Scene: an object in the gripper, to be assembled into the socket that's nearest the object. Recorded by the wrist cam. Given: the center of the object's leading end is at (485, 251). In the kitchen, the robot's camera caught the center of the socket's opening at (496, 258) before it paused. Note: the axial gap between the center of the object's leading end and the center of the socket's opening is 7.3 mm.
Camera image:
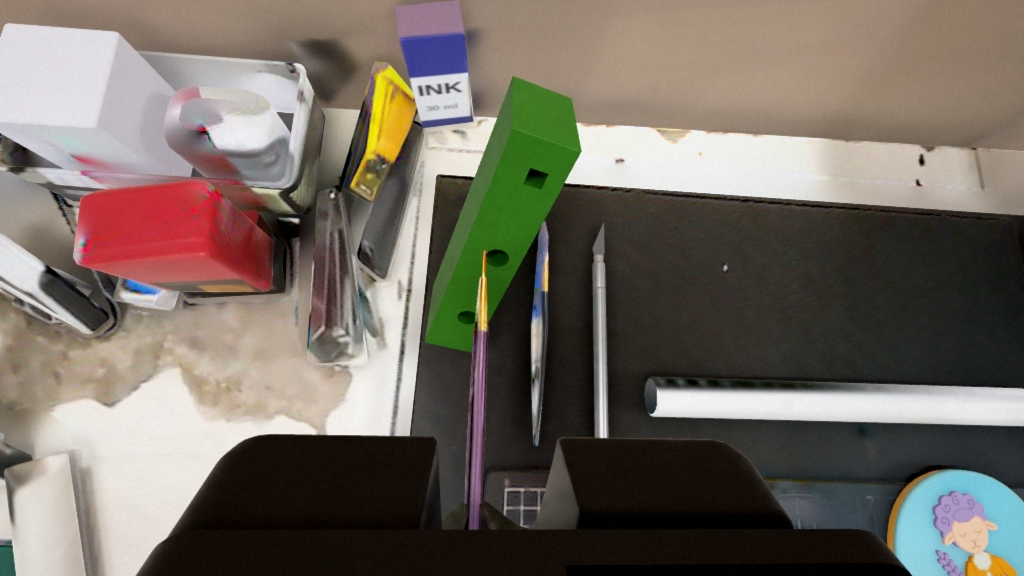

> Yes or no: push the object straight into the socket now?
No. Swing the object's back end 14° to the near side, pivoting on its leading end. Move the object 5 mm right and 11 mm to the far side. Then guide it straight in.
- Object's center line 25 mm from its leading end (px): (482, 304)
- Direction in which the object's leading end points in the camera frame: [0.01, -0.87, 0.49]
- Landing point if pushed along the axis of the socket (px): (485, 239)
